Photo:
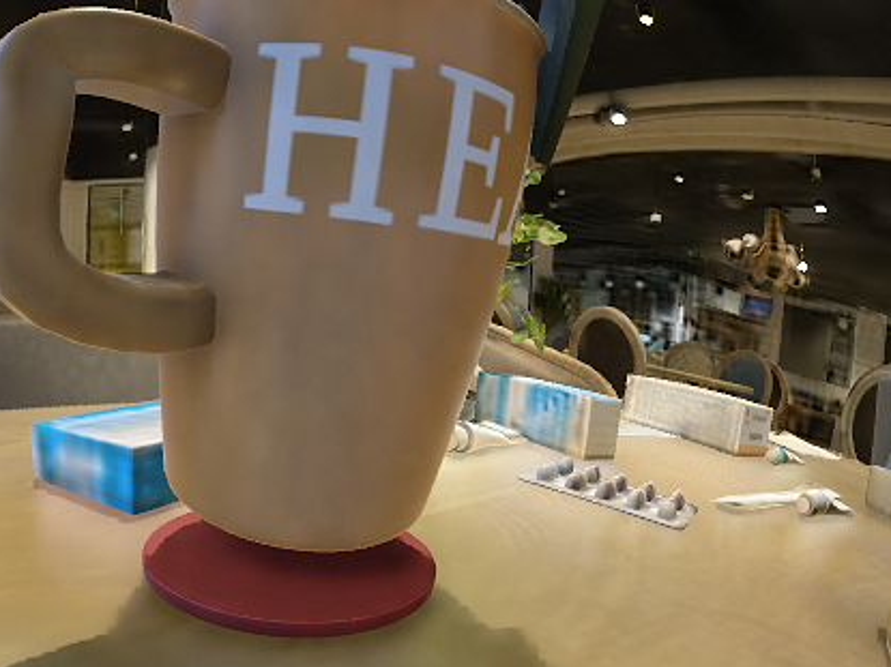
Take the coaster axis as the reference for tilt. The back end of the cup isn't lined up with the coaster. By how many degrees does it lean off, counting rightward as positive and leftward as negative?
+5°
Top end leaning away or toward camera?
toward
